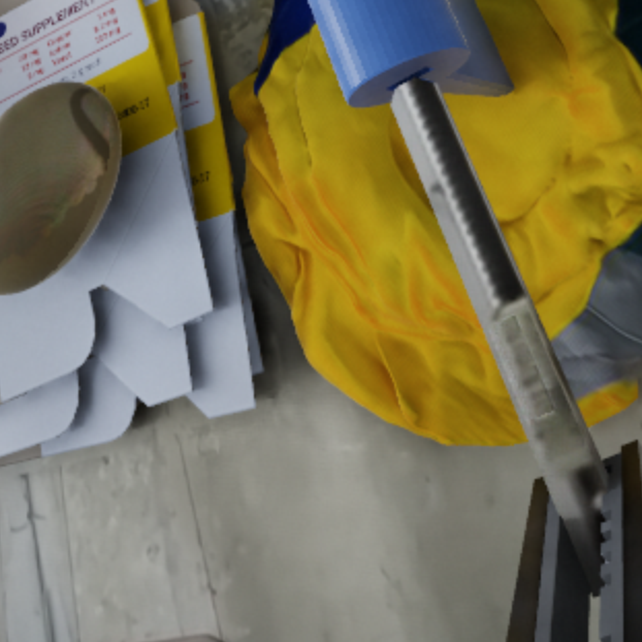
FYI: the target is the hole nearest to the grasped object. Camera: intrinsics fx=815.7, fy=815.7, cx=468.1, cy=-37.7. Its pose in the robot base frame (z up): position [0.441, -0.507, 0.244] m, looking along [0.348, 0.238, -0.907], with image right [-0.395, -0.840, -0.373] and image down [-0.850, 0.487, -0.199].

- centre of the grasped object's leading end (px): [409, 83]
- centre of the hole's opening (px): [409, 78]
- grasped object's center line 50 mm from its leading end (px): [507, 313]
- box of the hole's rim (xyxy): [384, 66, 434, 90]
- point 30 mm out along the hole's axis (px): [462, 205]
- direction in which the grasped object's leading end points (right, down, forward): [-0.41, -0.85, 0.33]
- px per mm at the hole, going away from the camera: 1.1
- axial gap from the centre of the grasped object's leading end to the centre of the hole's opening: 2.8 mm
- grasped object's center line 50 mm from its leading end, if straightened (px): [504, 315]
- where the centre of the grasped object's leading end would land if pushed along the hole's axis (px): [404, 71]
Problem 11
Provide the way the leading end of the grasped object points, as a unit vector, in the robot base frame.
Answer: [1.00, 0.00, 0.02]
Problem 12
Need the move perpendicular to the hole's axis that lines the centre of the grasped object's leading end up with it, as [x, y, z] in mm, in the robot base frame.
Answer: [0.0, 2.4, -7.2]
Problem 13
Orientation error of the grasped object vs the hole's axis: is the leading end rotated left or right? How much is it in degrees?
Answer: left, 1°
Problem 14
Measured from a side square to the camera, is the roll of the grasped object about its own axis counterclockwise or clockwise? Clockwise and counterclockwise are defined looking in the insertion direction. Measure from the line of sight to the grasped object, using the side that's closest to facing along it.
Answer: counterclockwise
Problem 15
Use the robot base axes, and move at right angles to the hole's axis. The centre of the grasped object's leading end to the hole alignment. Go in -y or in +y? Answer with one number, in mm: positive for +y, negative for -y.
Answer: 2.4
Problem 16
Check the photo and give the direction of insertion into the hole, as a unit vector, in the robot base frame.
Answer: [1.00, 0.00, 0.00]
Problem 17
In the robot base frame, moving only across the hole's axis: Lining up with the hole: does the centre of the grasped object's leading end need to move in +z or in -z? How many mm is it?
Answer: -z, 7.2 mm
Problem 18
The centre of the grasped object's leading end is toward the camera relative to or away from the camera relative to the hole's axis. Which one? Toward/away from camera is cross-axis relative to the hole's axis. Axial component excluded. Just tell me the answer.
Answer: toward
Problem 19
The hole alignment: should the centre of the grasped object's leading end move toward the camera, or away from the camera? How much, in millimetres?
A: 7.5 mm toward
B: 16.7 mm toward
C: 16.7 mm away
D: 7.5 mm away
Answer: D
